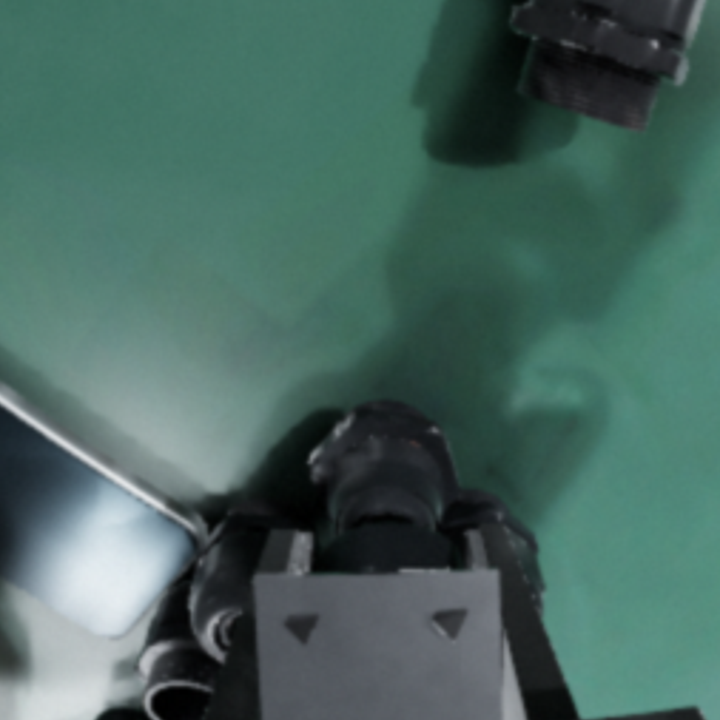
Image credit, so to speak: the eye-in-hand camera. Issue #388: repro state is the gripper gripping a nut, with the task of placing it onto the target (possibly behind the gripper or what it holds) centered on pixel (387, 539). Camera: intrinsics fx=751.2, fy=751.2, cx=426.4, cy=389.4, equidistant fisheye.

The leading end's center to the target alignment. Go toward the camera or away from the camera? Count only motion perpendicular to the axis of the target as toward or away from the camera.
toward

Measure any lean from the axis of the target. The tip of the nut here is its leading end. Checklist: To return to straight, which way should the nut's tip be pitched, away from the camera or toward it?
The tip should be pitched 6° away from the camera.

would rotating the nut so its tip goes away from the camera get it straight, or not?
yes
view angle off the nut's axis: 49°
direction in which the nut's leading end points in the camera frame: [-0.07, -0.57, 0.82]
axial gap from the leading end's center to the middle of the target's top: 7.3 mm
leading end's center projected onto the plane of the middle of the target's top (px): (387, 554)
